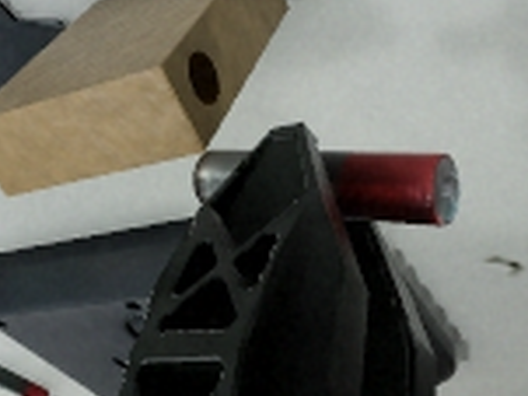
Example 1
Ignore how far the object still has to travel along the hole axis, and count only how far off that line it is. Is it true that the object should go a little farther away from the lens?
Yes

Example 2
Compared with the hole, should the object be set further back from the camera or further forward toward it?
Further back

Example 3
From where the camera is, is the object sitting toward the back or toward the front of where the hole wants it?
front

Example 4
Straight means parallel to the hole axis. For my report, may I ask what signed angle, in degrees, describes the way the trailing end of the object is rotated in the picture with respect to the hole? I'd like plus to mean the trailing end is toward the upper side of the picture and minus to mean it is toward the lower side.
-10°

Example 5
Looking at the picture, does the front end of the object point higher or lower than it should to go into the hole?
higher

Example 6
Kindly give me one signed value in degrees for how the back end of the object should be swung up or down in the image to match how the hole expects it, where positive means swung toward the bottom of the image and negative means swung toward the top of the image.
-10°

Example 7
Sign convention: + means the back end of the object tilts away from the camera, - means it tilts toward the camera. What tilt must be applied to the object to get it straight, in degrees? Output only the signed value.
+10

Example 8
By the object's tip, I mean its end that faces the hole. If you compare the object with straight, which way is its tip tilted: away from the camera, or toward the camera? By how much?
Away from the camera, 10 degrees

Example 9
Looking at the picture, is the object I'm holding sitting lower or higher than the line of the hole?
lower

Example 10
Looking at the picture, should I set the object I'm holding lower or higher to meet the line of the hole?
higher
